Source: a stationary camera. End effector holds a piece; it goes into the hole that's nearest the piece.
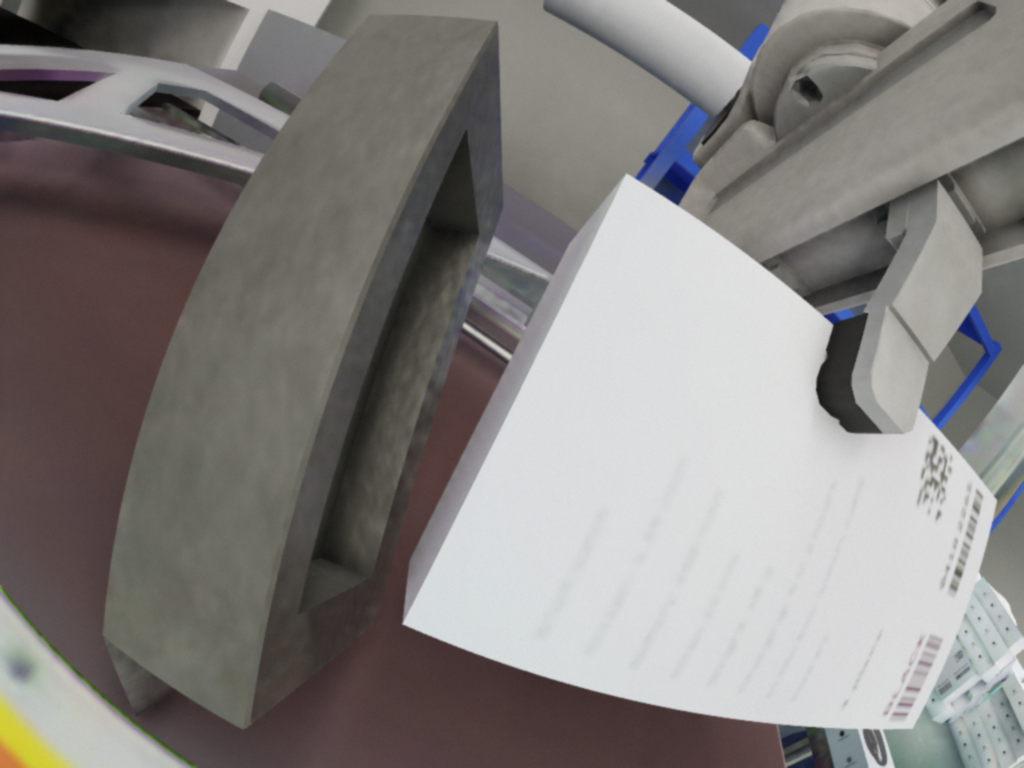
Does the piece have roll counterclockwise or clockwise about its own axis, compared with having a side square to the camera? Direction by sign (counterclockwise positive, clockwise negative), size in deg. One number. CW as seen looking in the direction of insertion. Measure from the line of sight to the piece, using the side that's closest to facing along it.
-9
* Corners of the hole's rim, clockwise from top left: [466, 128], [479, 235], [372, 577], [297, 615]

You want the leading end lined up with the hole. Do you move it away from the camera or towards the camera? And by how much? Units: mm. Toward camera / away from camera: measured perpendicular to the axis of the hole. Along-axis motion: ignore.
2 mm towards

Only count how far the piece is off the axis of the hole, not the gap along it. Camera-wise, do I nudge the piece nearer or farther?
nearer
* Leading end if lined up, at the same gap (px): [502, 397]

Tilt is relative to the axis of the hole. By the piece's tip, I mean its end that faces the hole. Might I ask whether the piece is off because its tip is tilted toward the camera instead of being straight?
Yes

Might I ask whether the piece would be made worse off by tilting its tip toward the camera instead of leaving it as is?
Yes
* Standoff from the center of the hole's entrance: 18 mm
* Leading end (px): [505, 388]

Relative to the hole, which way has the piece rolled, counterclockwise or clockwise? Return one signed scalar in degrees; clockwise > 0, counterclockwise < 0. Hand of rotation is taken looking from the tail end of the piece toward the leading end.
-5
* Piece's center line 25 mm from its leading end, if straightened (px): [641, 424]
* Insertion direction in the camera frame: [-0.96, -0.26, 0.06]
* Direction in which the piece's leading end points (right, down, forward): [-0.88, -0.46, -0.12]
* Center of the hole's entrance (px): [406, 372]
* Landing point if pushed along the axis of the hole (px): [411, 363]
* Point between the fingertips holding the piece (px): [777, 426]
